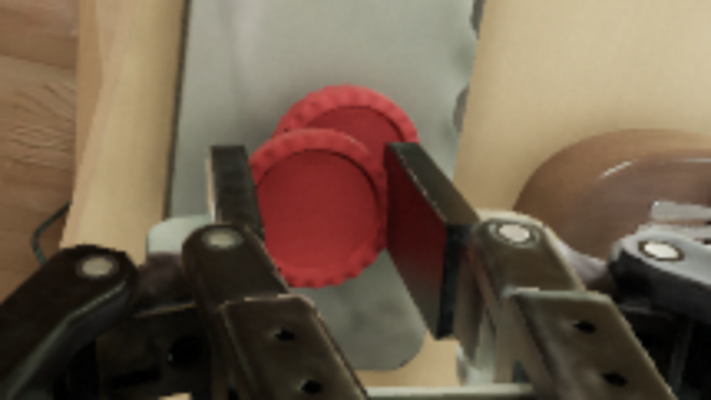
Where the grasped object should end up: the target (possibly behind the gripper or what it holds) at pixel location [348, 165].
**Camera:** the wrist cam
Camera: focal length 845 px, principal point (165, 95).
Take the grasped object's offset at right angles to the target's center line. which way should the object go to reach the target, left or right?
right

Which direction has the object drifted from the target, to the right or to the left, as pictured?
It has drifted to the left.

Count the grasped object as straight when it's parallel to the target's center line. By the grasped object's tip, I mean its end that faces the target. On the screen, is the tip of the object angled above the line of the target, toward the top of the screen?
No

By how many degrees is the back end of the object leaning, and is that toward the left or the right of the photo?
4.9°, toward the left.

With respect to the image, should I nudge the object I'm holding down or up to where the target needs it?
up

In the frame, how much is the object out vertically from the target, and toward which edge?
5.9 mm, toward the bottom edge

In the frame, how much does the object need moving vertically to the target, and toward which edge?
5.9 mm, toward the top edge
